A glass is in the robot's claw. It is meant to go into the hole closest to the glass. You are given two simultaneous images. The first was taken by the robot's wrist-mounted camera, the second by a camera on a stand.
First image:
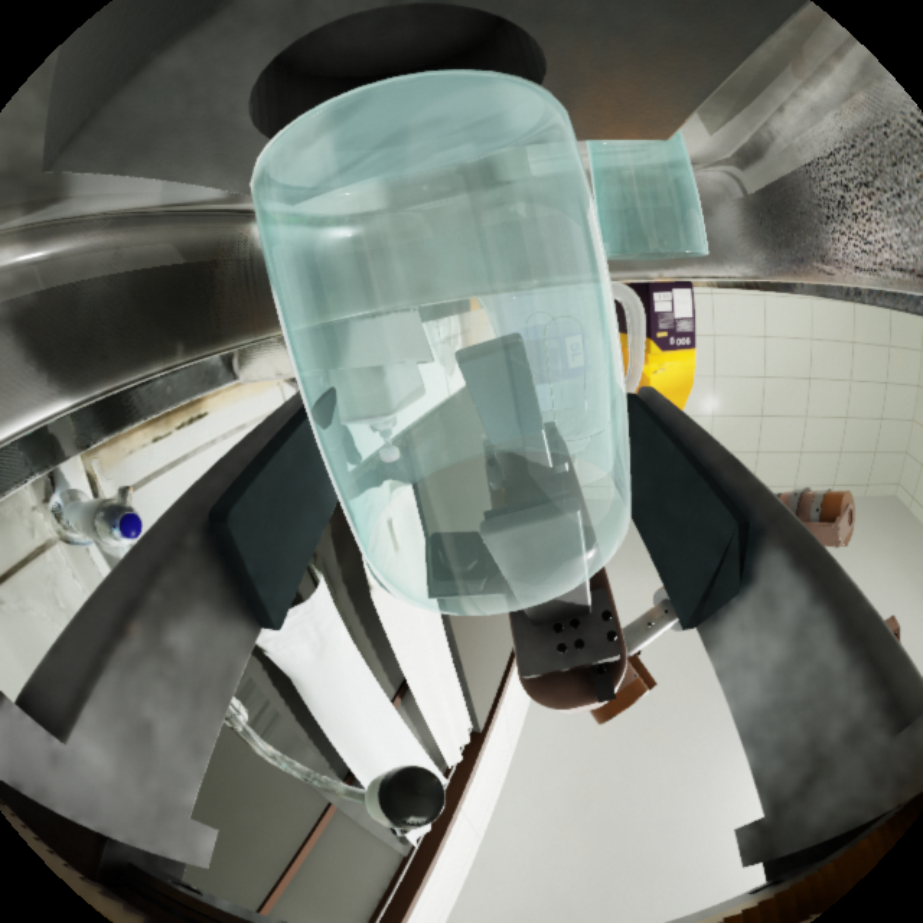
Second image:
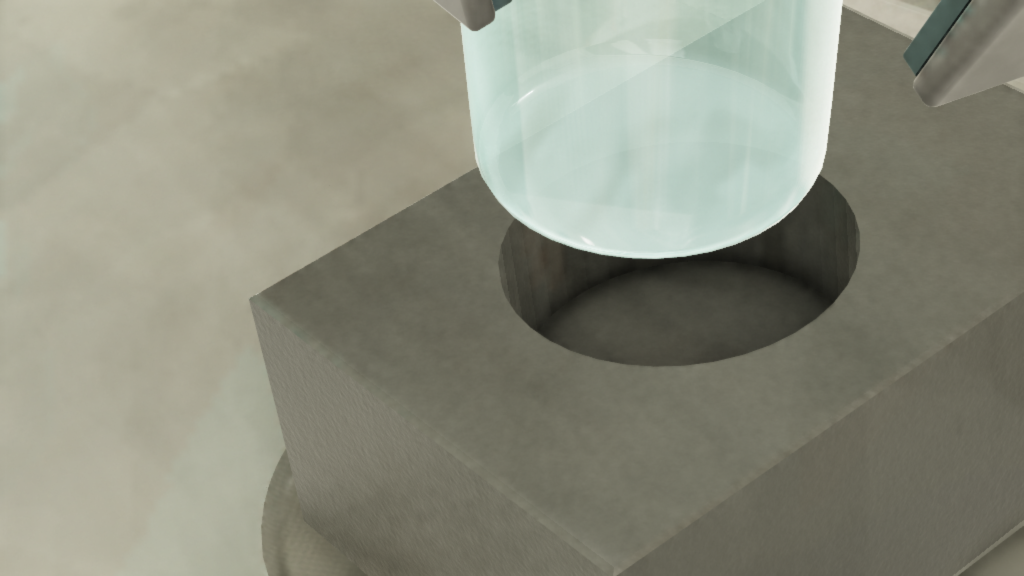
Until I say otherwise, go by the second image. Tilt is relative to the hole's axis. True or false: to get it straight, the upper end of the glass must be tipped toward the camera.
False

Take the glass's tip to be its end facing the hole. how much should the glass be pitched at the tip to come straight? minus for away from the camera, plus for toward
+2°

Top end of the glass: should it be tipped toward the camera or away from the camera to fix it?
away

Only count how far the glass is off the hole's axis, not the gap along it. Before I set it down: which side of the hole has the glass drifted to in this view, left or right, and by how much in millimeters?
Left, 2.7 millimeters

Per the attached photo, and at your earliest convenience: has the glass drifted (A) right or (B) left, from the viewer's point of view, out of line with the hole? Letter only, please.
B

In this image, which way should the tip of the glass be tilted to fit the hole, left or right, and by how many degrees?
Right, 5 degrees

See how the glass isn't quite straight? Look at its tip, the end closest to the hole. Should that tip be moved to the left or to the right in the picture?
Right

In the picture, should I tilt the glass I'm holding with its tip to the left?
No

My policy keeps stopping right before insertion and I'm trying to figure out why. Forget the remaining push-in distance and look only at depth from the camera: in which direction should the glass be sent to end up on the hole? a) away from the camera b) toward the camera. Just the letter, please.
b
